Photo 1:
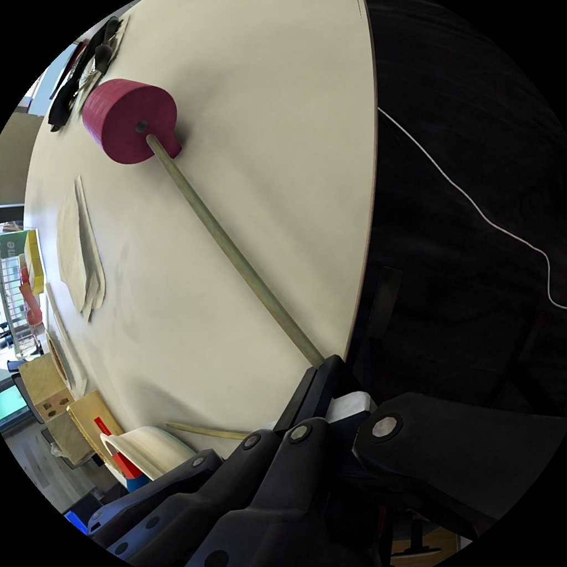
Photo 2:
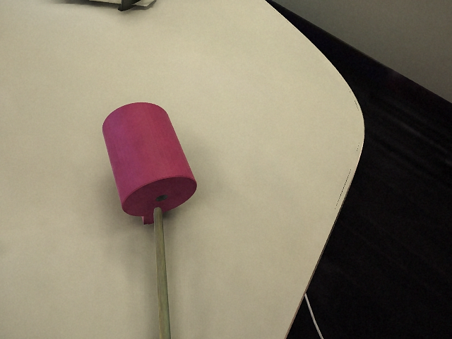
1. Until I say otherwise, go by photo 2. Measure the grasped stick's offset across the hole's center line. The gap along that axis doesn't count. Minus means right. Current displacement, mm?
3.8 mm
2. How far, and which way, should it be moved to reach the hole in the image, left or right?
3.8 mm right
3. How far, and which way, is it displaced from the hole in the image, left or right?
3.8 mm left
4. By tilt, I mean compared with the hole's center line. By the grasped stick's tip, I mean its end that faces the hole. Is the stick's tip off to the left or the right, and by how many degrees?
The right, 13°
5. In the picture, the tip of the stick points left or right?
right
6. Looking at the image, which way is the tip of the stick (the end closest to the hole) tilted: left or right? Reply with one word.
right
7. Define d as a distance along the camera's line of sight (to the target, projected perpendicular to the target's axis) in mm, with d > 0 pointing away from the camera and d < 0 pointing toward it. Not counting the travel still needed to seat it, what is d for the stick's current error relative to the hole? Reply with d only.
5.4
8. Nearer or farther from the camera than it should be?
farther
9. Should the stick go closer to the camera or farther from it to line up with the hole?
Closer
